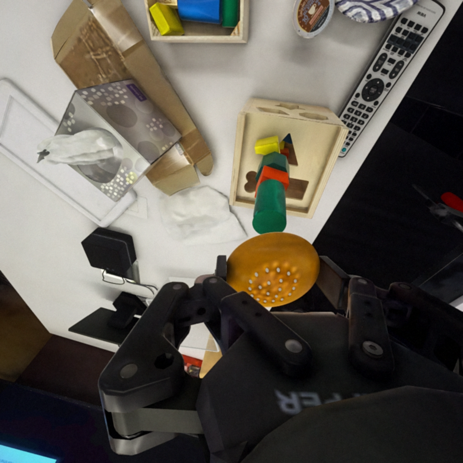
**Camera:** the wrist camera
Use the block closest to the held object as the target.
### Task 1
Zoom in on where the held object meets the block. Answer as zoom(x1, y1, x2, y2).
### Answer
zoom(190, 180, 340, 330)
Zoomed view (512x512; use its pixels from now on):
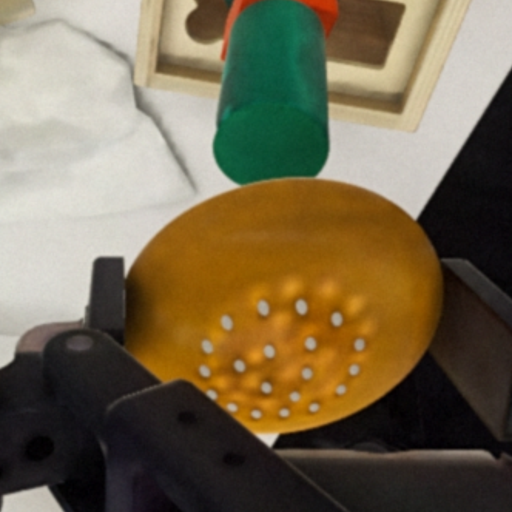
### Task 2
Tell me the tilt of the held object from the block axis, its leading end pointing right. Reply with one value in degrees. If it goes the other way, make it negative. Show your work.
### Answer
Leading end at (274, 302)
10 mm back along its center line: (284, 336)
If it were straight, that would be at (272, 338)
The difference has a component of 11.7 px right
At about 4.74 px/mm, that's 11.7 / 4.74 = 2.5 mm
Its tail end leans asin(2.5 / 10) = 14° that way, so its leading end points left
So: -14
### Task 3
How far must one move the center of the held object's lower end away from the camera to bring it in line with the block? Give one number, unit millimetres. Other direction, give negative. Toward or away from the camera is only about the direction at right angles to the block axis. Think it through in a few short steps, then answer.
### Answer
Leading end at (274, 302), block at (270, 151)
Gap along the axis ≈ 42.4 mm
Pushed straight on, it lands at (279, 183)
Its miss has a component of 31.4 px away from the camera
Scale that way ≈ 2.94 px/mm
Offset = 31.4 / 2.94 = 10.7 mm
So: -10.7
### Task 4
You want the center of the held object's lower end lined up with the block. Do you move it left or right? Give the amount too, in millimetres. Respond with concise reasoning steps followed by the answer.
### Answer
Leading end at (274, 302), block at (270, 151)
Gap along the axis ≈ 42.4 mm
Pushed straight on, it lands at (279, 183)
Its miss has a component of 10.8 px right
Scale that way ≈ 3.81 px/mm
Offset = 10.8 / 3.81 = 2.8 mm
So: Left, 2.8 mm
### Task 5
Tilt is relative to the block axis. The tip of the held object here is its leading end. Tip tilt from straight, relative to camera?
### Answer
3° away from the camera.
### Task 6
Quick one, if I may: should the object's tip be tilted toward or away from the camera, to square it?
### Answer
Toward
